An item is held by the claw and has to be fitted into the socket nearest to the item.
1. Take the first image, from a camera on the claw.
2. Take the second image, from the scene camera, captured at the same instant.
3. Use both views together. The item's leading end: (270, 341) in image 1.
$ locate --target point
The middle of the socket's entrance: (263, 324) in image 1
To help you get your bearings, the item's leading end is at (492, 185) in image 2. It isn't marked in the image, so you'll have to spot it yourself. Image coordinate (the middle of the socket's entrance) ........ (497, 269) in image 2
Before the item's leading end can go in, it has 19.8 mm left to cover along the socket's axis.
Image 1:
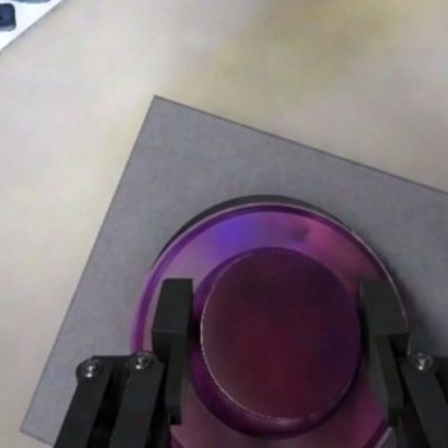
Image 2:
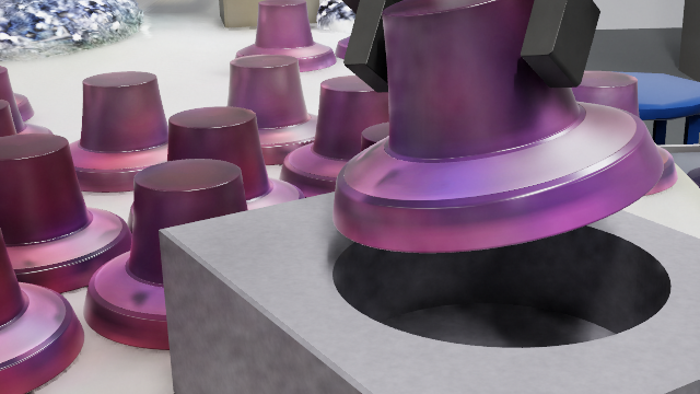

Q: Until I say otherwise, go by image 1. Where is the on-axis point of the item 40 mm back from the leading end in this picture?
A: (278, 332)
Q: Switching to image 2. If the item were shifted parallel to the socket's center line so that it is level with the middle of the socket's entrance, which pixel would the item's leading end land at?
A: (491, 261)
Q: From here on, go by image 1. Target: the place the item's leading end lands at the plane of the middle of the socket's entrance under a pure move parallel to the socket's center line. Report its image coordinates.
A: (276, 337)
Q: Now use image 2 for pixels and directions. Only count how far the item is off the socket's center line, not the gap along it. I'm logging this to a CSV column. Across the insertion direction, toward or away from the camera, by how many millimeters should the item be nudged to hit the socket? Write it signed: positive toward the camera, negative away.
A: 5
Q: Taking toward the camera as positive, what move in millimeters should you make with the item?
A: 5 mm
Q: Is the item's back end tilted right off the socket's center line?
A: No
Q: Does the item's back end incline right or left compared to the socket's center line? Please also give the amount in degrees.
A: Left, 11 degrees
